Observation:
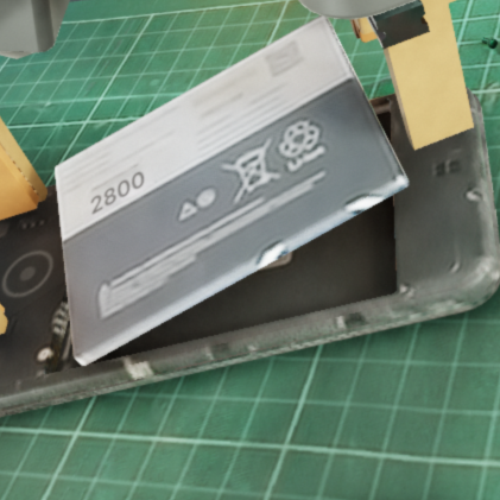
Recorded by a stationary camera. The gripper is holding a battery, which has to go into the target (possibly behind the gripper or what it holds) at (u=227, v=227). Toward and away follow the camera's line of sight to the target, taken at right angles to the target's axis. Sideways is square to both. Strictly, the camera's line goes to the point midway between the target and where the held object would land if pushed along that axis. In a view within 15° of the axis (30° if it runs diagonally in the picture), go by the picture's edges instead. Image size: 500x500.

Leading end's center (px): (219, 180)
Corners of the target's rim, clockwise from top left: (94, 176), (390, 96), (398, 292), (41, 376)
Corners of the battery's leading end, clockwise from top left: (62, 175), (336, 19), (411, 186), (81, 370)
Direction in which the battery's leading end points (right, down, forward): [0.43, 0.69, 0.58]
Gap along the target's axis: 16.0 mm
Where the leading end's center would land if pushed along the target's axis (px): (246, 229)
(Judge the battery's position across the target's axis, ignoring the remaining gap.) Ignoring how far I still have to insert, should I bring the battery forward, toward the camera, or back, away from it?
I should bring it back.
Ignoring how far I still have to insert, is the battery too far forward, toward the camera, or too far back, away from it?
It's too far forward.
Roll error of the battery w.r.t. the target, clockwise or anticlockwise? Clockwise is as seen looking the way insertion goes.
Anticlockwise
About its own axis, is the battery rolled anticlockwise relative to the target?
Yes
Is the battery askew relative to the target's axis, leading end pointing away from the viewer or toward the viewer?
Away
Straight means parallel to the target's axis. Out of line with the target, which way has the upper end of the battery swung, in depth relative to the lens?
Toward the lens
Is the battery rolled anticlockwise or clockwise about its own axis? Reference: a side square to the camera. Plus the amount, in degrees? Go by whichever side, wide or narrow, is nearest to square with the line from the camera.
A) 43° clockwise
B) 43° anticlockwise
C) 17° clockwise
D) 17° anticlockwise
C
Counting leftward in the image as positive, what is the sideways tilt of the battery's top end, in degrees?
8°
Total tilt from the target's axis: 9°
